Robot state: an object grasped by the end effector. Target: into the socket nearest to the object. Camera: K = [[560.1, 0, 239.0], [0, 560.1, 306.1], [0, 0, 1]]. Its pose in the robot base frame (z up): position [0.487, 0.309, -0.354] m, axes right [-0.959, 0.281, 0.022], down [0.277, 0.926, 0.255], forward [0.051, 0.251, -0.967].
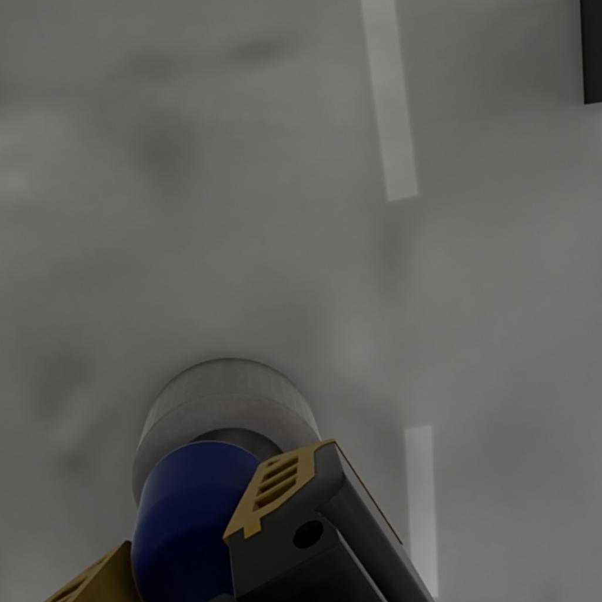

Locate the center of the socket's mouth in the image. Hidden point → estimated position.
[231, 483]
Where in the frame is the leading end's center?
[209, 498]
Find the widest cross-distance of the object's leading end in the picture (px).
132 px
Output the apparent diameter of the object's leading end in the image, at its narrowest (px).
115 px
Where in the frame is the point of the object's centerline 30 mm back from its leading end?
[209, 561]
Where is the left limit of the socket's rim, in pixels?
[169, 483]
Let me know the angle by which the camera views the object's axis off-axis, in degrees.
33°
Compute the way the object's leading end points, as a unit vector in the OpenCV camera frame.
[-0.05, -0.25, 0.97]
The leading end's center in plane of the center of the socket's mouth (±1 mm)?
no
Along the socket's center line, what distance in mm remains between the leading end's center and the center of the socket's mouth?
16.7 mm
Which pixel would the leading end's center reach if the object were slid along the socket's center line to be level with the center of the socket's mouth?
[210, 471]
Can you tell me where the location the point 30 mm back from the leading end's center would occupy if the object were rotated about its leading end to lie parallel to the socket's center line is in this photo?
[206, 561]
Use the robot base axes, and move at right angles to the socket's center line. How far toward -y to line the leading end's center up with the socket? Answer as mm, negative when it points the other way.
-7.1
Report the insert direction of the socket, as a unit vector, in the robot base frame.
[0.00, 0.00, -1.00]
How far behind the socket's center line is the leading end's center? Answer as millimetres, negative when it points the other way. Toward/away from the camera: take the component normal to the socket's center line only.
-5.1
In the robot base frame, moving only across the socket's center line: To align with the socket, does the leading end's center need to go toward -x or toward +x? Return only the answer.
-x
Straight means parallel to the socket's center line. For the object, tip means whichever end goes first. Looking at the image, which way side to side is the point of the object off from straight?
Left
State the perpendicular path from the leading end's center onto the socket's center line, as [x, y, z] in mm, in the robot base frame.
[-5.5, 7.1, 0.0]
